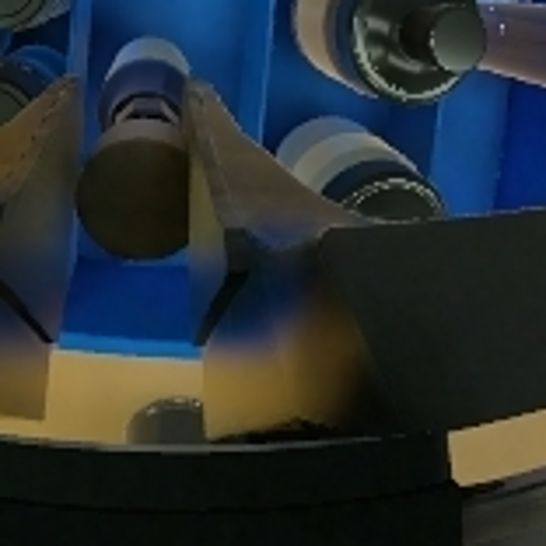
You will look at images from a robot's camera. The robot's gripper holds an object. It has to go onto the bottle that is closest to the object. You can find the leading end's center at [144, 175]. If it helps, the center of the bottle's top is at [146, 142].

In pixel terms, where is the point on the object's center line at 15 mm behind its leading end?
[142, 197]

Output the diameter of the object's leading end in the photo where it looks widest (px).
119 px

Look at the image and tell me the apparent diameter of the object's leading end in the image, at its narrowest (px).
111 px

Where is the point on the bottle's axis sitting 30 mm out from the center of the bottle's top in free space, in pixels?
[144, 173]

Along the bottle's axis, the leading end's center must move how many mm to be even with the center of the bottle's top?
Unclear from nearly end-on: roughly 30 to 49 mm. A look from the side would settle it.

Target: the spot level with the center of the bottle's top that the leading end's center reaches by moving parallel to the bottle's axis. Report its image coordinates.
[146, 131]

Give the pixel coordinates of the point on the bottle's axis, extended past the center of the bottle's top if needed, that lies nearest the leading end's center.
[144, 188]

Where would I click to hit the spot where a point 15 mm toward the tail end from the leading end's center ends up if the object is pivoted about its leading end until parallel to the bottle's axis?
[143, 197]

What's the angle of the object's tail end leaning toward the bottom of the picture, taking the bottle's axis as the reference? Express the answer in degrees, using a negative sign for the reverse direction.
0

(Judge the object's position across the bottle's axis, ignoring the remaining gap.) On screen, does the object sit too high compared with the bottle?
Yes

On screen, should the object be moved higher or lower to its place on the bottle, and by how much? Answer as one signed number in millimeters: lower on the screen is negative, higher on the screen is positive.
-3.3 mm

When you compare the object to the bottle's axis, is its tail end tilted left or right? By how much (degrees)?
Left, 1°
